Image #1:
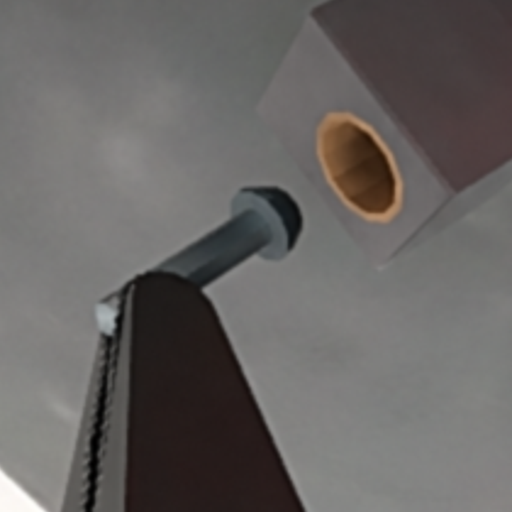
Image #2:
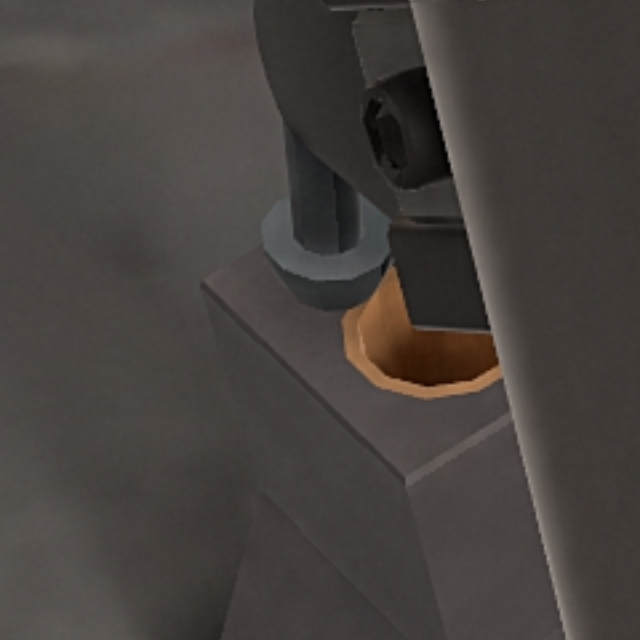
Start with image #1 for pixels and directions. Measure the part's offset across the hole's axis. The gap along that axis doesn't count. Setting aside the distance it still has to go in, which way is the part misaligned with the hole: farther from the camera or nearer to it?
Farther
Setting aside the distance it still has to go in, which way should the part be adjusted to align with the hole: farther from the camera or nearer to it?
Nearer
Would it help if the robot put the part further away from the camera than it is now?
No
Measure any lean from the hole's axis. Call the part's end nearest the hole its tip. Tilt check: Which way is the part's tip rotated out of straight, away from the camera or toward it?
The tip is rotated 7° away from the camera.
